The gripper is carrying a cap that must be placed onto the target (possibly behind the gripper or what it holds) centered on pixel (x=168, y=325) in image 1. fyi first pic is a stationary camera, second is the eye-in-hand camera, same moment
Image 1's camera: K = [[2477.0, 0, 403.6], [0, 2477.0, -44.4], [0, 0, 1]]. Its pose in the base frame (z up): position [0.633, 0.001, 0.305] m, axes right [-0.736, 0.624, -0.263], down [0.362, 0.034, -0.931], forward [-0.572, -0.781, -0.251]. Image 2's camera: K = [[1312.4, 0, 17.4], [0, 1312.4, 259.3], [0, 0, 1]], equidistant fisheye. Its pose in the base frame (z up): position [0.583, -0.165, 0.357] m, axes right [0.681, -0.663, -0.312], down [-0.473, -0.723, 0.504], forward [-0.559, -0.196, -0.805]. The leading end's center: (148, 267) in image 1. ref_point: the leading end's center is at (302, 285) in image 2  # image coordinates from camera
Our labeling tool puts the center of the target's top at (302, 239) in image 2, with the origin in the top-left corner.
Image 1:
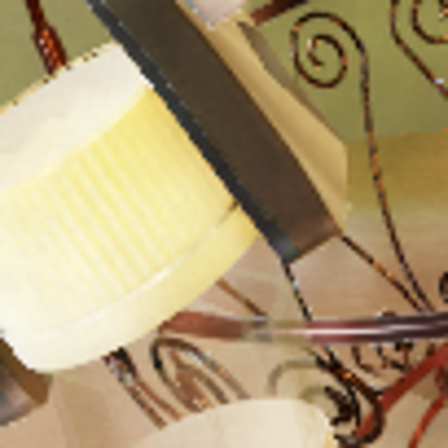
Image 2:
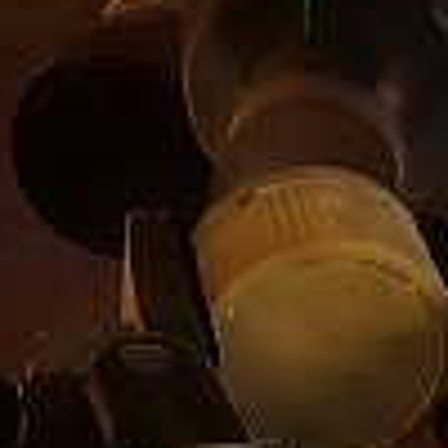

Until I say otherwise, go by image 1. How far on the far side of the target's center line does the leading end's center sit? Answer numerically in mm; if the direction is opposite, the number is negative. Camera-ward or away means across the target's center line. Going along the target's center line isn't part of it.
3.5
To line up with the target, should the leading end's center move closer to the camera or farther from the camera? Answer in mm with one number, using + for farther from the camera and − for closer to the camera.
-3.5
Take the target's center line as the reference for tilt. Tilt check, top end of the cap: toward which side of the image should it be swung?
Right
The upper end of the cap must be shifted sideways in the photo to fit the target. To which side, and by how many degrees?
Right, 16°
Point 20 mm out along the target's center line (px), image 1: (113, 155)
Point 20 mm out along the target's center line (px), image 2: (280, 323)
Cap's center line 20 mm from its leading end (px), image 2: (327, 368)
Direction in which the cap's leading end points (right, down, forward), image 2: [0.04, -0.46, 0.89]
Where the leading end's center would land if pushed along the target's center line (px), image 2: (307, 263)
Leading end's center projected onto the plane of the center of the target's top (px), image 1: (163, 314)
